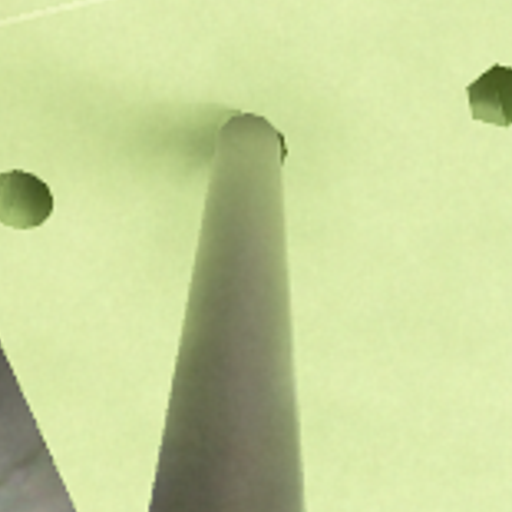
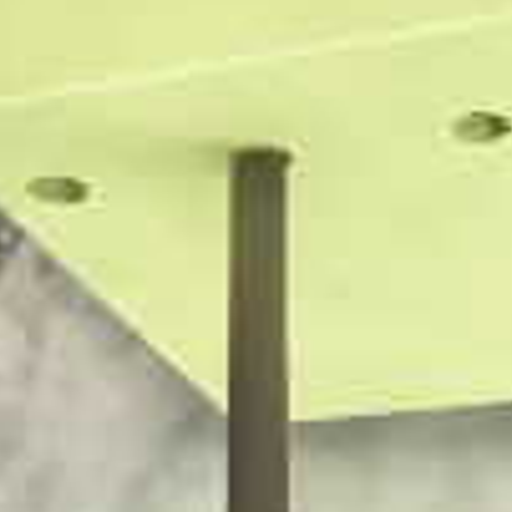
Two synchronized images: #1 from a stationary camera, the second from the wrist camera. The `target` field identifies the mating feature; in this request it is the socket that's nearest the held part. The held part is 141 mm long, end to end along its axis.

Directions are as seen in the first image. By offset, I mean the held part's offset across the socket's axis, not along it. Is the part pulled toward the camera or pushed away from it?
pulled

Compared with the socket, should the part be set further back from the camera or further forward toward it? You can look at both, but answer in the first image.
Further back

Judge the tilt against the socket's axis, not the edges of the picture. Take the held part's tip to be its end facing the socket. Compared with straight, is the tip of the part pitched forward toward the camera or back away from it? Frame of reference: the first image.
The tip is pitched back away from the camera.
